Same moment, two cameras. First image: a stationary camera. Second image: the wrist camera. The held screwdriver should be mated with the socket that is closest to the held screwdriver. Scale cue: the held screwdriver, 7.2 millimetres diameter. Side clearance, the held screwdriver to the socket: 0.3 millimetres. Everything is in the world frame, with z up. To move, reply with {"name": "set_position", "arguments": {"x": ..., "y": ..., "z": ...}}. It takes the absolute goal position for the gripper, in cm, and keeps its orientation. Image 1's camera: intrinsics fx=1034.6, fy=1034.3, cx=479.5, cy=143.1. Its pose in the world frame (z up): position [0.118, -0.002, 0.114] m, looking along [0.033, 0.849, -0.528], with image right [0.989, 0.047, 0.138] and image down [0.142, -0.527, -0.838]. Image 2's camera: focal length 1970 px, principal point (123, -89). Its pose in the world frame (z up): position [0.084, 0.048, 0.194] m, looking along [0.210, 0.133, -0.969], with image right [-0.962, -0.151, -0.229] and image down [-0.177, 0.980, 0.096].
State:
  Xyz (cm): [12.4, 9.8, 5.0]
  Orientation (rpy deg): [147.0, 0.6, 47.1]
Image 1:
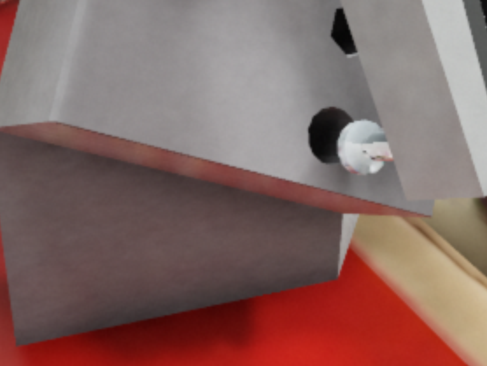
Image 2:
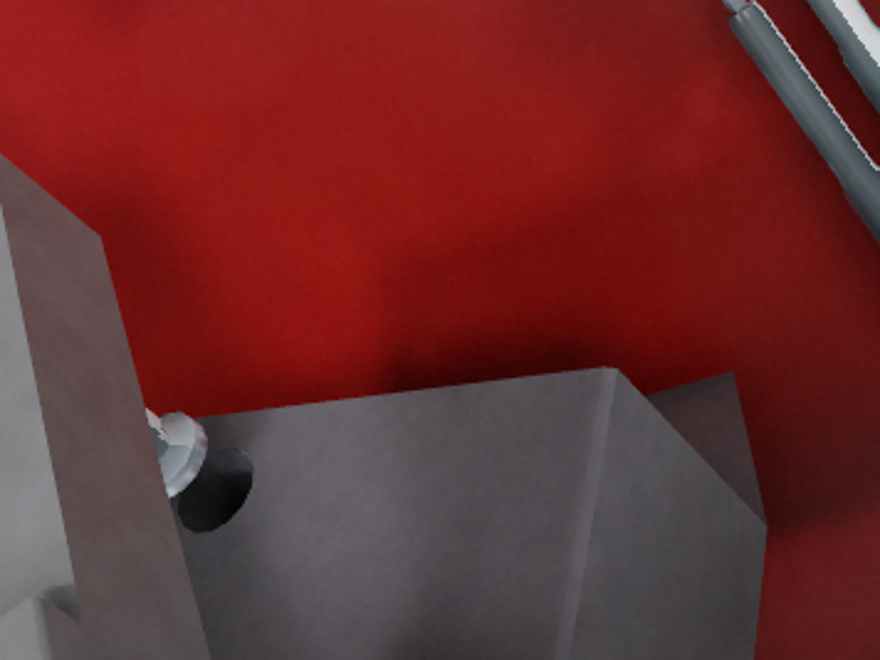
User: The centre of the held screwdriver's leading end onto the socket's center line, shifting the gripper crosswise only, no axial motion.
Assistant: {"name": "set_position", "arguments": {"x": 12.2, "y": 9.8, "z": 5.2}}

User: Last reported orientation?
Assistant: [147.0, 0.6, 47.1]
